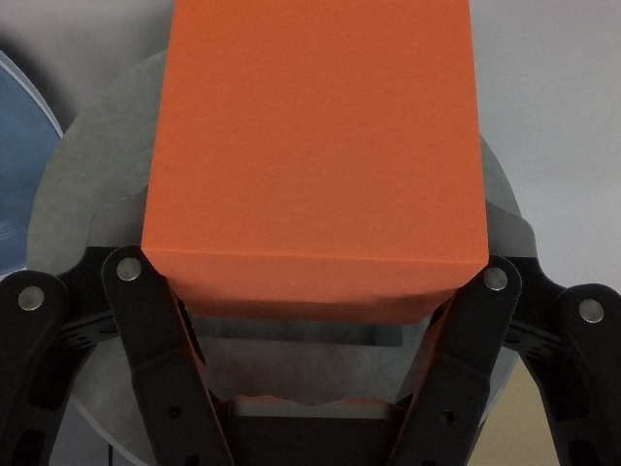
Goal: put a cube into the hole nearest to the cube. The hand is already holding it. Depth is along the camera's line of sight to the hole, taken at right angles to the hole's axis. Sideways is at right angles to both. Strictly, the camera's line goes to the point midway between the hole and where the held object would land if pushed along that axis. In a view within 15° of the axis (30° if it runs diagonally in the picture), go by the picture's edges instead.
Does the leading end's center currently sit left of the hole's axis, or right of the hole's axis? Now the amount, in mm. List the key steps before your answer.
Leading end at (310, 217), hole at (297, 235)
Gap along the axis ≈ 15.3 mm
Pushed straight in, it lands at (301, 235)
Its miss has a component of 3.4 px right
Scale that way ≈ 3.18 px/mm
Offset = 3.4 / 3.18 = 1.1 mm
Answer: 1.1 mm right
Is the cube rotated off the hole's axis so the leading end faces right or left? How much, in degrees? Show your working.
Leading end at (310, 217)
50 mm back along its center line: (318, 129)
If it were straight, that would be at (352, 131)
The difference has a component of 31.9 px left
At about 4.78 px/mm, that's 31.9 / 4.78 = 6.7 mm
Its rear end leans asin(6.7 / 50) = 8° that way, so its leading end points right
Answer: 8° right
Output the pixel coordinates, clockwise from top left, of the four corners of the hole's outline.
(199, 130), (396, 152), (403, 347), (178, 335)
